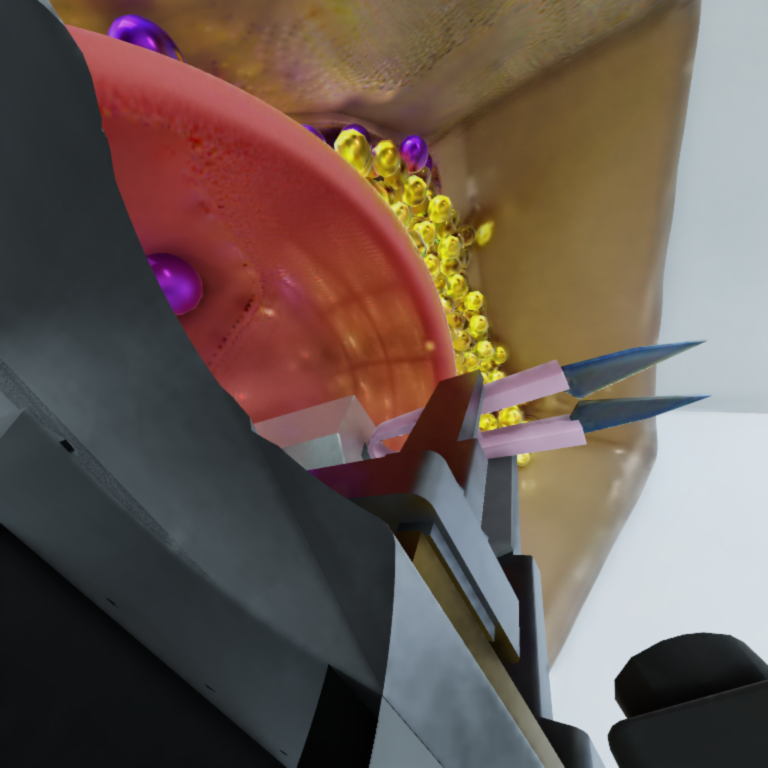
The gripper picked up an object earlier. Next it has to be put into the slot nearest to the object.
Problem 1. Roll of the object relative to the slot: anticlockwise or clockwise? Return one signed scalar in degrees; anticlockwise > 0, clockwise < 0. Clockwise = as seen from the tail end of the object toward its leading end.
1
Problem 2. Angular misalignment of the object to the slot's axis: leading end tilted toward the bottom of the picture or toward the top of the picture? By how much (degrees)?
1° up
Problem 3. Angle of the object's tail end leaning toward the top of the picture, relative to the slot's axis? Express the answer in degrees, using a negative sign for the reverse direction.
-1
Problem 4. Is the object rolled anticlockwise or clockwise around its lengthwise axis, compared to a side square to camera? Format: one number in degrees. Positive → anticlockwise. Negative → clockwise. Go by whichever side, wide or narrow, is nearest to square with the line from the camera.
32
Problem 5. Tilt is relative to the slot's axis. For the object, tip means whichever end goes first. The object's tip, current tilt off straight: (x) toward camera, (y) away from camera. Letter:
y
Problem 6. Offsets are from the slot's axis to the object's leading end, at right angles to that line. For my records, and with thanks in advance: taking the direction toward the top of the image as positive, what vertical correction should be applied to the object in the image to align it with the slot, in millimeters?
-8 mm
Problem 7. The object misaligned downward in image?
No
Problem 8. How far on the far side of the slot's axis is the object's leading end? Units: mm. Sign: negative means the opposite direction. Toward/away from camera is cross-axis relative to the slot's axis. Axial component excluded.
2
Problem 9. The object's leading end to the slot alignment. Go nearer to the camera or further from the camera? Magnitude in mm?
2 mm nearer
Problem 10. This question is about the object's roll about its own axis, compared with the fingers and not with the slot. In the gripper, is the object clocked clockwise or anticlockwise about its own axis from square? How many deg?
0°
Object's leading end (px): (373, 450)
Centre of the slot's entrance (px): (372, 471)
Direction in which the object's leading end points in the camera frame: [-0.84, 0.30, 0.44]
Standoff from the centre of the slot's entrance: 2 mm
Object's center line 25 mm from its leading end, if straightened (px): (429, 436)
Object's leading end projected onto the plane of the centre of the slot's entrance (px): (369, 451)
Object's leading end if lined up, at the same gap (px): (376, 470)
